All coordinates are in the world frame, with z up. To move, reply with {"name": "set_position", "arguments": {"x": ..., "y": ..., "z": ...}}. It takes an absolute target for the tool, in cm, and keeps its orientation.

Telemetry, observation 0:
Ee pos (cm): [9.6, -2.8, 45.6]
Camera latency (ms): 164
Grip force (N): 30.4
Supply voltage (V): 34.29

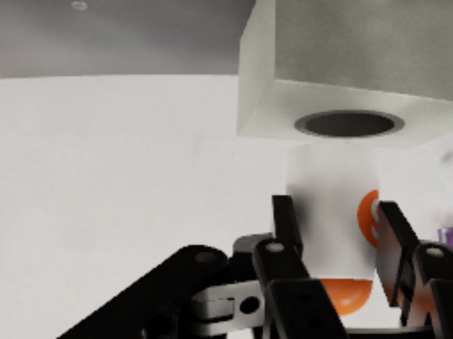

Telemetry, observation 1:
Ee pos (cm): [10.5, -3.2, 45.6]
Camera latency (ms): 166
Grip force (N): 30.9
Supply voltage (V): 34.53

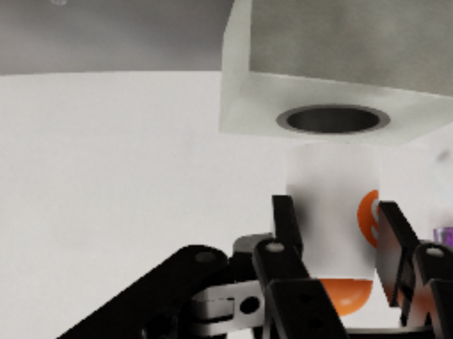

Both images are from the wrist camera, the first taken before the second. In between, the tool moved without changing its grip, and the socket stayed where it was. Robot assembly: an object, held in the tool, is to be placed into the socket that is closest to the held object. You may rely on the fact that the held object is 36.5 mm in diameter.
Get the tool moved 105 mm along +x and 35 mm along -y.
{"name": "set_position", "arguments": {"x": 21.0, "y": -6.7, "z": 45.6}}

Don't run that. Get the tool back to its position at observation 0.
{"name": "set_position", "arguments": {"x": 9.6, "y": -2.8, "z": 45.6}}
